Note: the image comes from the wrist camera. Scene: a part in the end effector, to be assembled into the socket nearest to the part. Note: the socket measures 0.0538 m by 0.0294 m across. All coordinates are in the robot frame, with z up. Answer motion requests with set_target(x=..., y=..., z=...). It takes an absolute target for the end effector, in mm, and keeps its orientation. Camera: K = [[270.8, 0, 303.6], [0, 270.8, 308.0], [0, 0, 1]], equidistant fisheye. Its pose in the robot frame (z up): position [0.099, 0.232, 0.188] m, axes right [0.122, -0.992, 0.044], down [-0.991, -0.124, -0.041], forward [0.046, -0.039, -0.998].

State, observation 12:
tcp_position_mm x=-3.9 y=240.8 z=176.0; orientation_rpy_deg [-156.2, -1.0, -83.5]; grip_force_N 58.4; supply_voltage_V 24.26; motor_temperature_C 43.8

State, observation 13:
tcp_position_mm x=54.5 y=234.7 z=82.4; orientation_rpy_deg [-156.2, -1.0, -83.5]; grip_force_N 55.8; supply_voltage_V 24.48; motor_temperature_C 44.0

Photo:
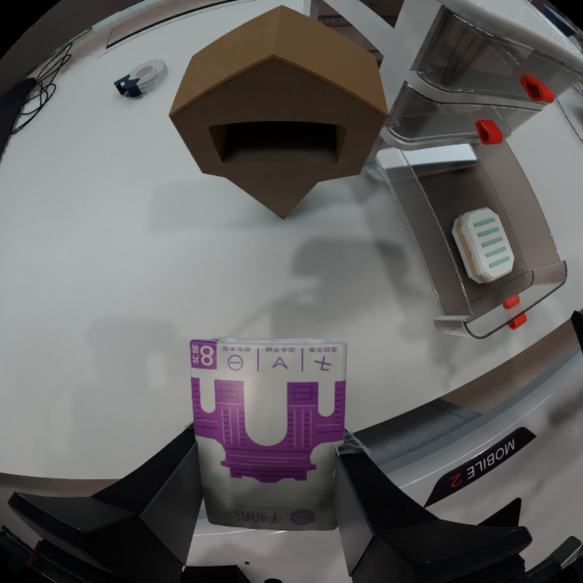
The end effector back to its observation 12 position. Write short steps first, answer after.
Now at x=54.5 y=234.7 z=82.4
Move by x=-58.4 y=6.1 z=93.6
x: 54.5 - 58.4 = -3.9
y: 234.7 + 6.1 = 240.8
z: 82.4 + 93.6 = 176.0
So: set_target(x=-3.9, y=240.8, z=176.0)

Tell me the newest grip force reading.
55.8 N

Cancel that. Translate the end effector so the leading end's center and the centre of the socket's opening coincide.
set_target(x=132.8, y=242.7, z=85.3)
